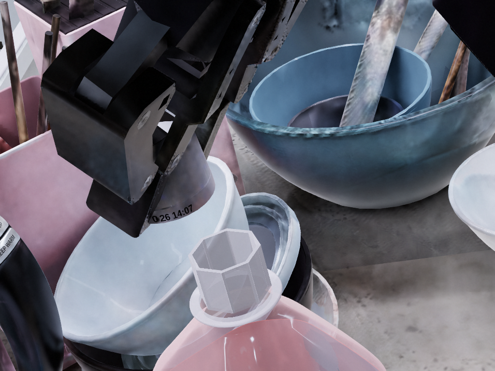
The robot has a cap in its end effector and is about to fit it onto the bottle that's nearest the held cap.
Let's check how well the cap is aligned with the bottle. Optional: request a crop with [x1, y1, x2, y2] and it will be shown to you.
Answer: [60, 70, 300, 310]
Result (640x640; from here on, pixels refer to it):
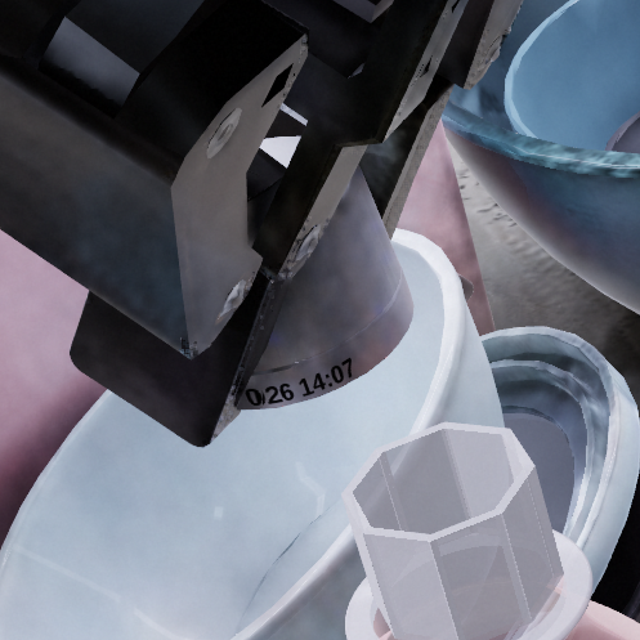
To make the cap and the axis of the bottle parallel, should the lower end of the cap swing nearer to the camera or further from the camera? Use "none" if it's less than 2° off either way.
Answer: none
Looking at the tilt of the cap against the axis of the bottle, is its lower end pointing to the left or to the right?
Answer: Right
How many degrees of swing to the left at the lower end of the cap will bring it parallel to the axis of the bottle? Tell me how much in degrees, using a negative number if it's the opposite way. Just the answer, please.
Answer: 2
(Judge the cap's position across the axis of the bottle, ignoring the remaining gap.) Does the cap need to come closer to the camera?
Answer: Yes.
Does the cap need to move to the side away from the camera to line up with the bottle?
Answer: No
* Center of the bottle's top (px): (436, 479)
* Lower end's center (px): (295, 338)
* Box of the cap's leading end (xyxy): [177, 268, 413, 412]
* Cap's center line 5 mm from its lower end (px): (284, 306)
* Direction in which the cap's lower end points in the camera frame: [0.25, 0.82, 0.52]
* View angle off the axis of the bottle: 55°
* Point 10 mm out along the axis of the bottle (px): (419, 418)
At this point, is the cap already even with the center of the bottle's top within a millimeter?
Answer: No
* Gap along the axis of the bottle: 22 mm
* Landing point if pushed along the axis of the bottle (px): (337, 475)
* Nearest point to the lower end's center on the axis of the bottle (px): (397, 341)
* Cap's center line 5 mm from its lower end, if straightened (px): (285, 306)
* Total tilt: 2°
